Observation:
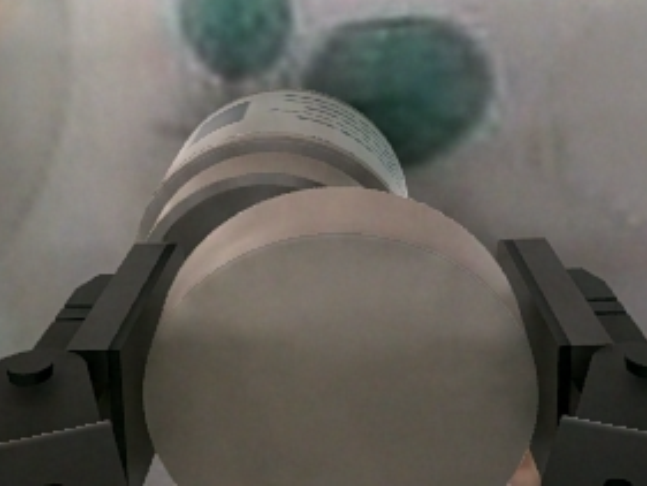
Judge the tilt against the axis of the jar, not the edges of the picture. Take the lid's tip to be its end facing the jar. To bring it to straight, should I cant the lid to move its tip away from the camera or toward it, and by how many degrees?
Tip away from the camera, 8°

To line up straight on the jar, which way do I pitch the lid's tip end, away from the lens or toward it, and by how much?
Away from the lens, 8°

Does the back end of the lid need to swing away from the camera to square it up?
No

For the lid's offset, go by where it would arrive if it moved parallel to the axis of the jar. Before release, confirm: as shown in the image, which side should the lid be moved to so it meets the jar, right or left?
Left
